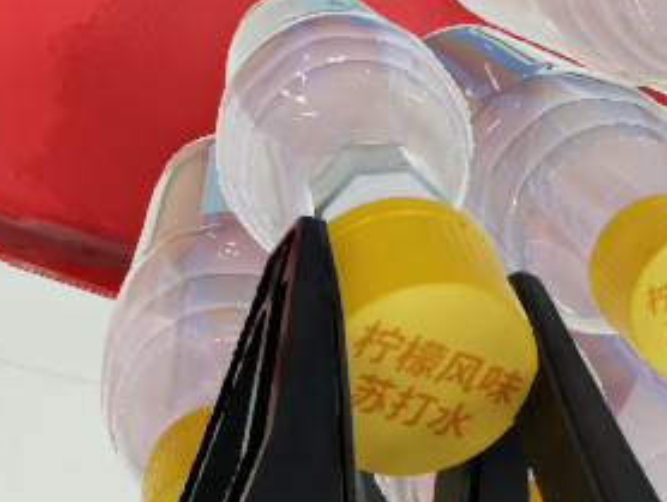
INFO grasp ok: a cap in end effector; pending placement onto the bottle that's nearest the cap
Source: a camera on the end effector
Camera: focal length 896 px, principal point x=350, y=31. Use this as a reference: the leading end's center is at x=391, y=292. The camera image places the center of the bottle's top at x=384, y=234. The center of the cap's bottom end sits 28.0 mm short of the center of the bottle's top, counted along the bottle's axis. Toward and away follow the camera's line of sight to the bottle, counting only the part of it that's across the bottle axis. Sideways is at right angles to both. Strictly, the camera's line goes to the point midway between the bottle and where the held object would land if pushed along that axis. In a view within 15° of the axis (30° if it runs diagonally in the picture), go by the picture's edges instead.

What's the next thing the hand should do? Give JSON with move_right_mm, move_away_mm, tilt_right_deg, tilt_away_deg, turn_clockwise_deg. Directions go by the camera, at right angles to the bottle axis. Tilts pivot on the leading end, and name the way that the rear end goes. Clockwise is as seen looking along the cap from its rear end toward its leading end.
{"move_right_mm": 2.6, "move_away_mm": 2.8, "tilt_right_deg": 1, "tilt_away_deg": -14, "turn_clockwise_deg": 0}
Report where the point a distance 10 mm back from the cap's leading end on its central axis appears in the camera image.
x=408, y=339
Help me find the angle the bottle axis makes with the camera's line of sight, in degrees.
21.8
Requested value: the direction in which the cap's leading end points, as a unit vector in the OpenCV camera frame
[-0.18, -0.35, 0.92]
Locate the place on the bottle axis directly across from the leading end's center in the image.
x=414, y=302
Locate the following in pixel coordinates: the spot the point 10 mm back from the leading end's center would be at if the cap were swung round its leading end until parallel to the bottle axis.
x=403, y=323
